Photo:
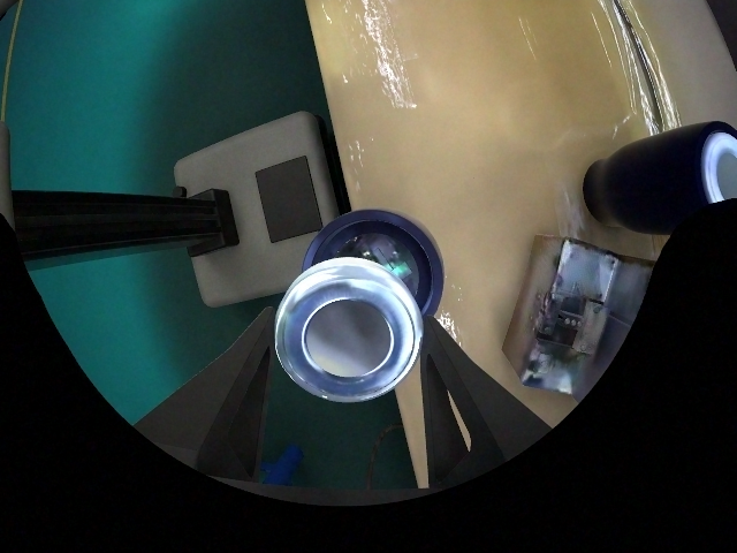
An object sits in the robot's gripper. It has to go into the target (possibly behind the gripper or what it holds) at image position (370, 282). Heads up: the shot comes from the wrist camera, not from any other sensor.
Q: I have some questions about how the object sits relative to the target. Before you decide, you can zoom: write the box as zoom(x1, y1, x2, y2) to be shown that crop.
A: zoom(180, 160, 520, 500)
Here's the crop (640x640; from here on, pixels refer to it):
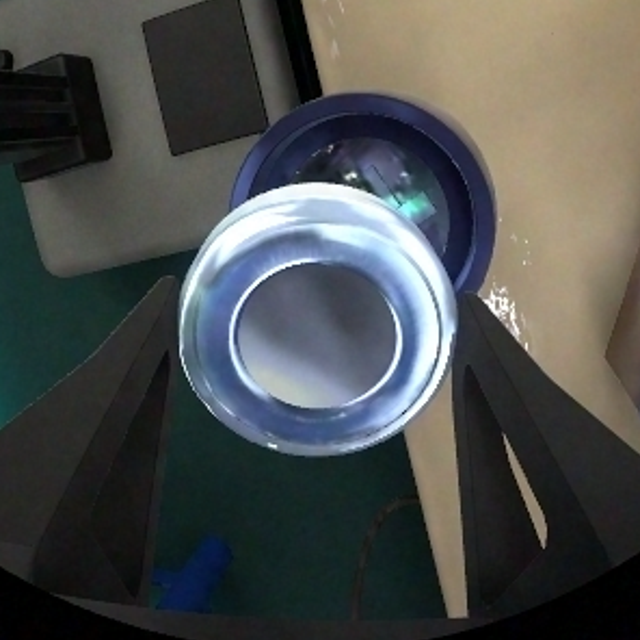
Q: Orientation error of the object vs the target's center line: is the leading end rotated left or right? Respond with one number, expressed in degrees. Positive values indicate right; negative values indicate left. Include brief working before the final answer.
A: Leading end at [316, 313]
10 mm back along its center line: [317, 331]
If it were straight, that would be at [308, 326]
The difference has a component of 9.0 px right
At about 4.63 px/mm, that's 9.0 / 4.63 = 1.9 mm
Its rear end leans asin(1.9 / 10) = 11° that way, so its leading end points left
Answer: -11
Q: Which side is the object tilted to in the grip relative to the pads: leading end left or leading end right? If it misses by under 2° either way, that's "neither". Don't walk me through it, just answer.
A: neither
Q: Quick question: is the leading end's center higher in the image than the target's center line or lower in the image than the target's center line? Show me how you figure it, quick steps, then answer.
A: Leading end at [316, 313], target at [358, 230]
Gap along the axis ≈ 28.9 mm
Pushed straight in, it lands at [337, 283]
Its miss has a component of 52.9 px down in the image
Scale that way ≈ 3.7 px/mm
Offset = 52.9 / 3.7 = 14.3 mm
Answer: Lower
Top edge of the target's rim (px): [358, 111]
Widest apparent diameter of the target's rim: 234 px
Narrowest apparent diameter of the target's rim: 227 px
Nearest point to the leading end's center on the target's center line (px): [341, 252]
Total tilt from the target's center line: 13°
